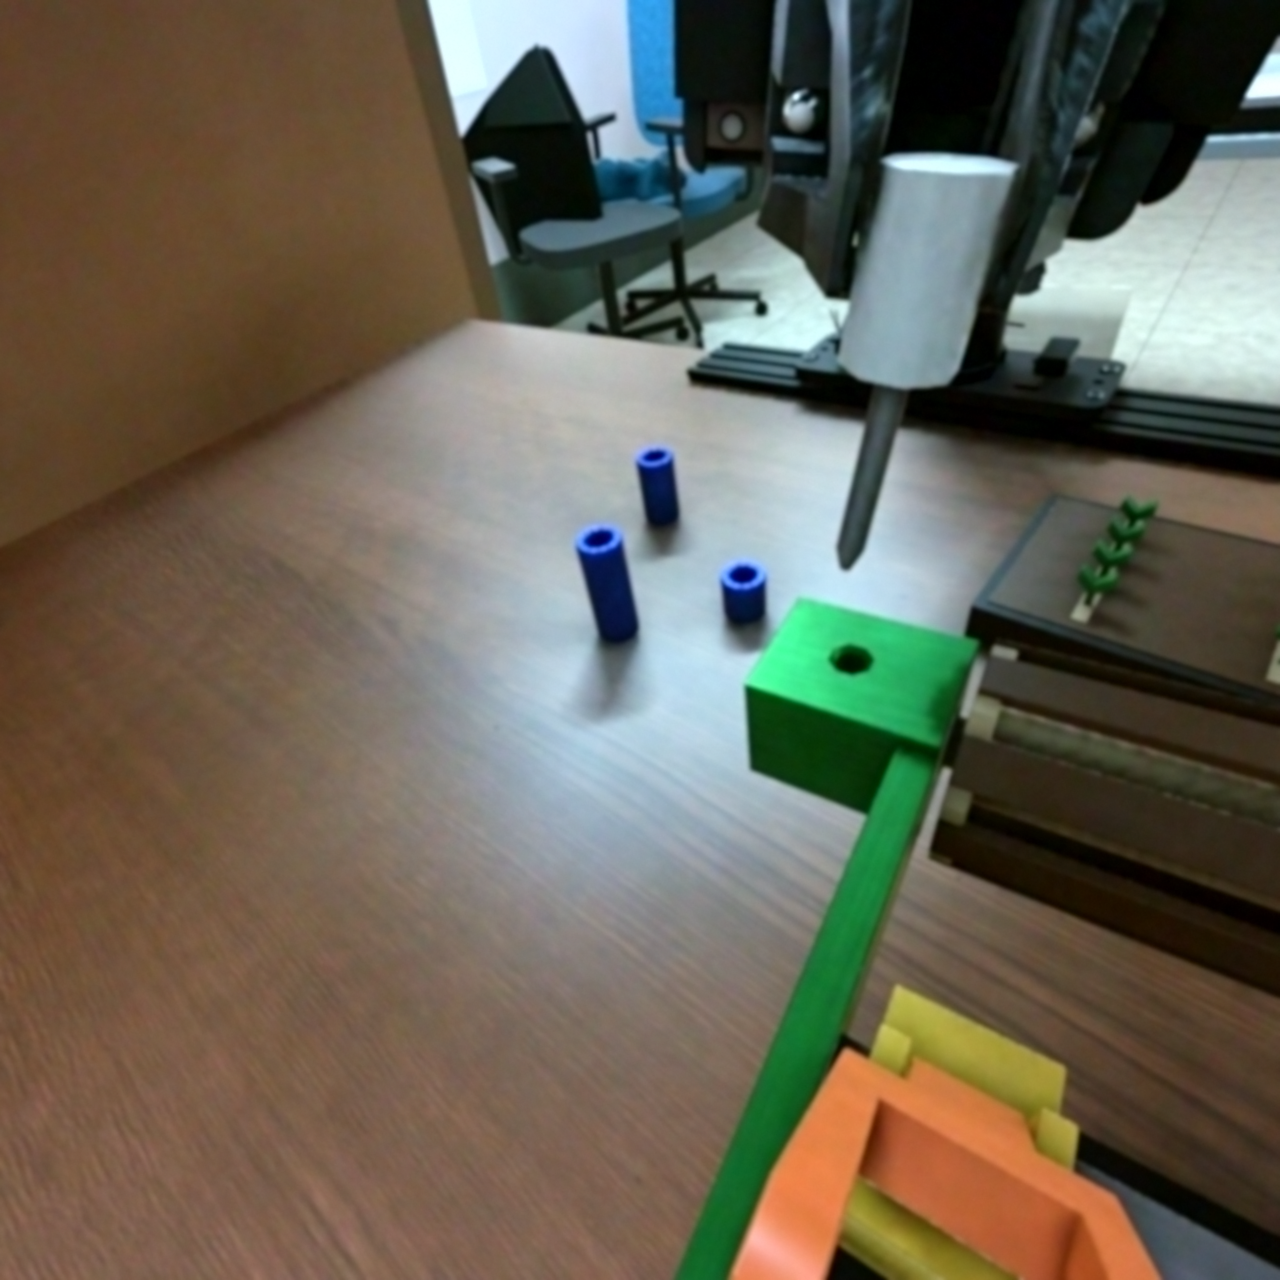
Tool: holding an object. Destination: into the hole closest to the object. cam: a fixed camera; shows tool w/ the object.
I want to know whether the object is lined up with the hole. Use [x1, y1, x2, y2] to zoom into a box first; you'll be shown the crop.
[620, 290, 1090, 760]
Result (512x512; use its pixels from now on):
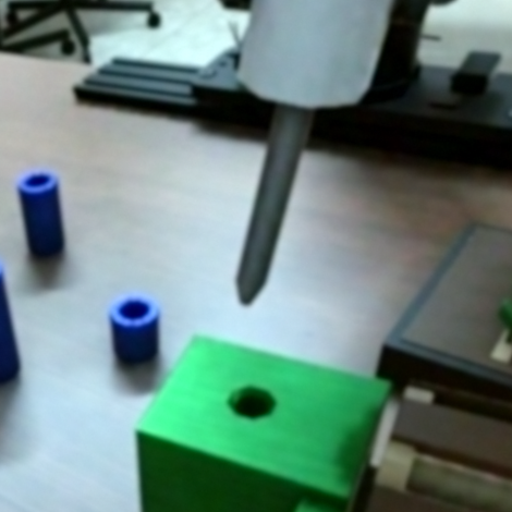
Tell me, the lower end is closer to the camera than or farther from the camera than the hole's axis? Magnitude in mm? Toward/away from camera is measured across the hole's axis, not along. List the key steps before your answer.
Lower end at (245, 304), hole at (251, 402)
Gap along the axis ≈ 26.2 mm
Pushed straight in, it lands at (236, 425)
Its miss has a component of 24.3 px closer to the camera
Scale that way ≈ 4.16 px/mm
Offset = 24.3 / 4.16 = 5.8 mm
Answer: 5.8 mm closer
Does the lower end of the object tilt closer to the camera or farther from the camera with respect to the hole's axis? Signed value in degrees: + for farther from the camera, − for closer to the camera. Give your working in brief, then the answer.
If it were straight, the object would be seen about 52° from end-on
It's seen about 56° from end-on
Its upper end leans 56 - 52 = 4° farther from the camera, so its lower end points closer to the camera
Answer: -4
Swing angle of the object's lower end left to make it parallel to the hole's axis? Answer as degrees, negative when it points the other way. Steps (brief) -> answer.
Lower end at (245, 304)
30 mm back along its center line: (297, 101)
If it were straight, that would be at (259, 107)
The difference has a component of 37.9 px right
At about 8.74 px/mm, that's 37.9 / 8.74 = 4.3 mm
Its upper end leans asin(4.3 / 30) = 8° that way, so its lower end points left
Answer: -8
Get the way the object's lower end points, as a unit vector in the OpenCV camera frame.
[-0.01, 0.75, 0.66]
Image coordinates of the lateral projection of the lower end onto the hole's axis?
(262, 281)
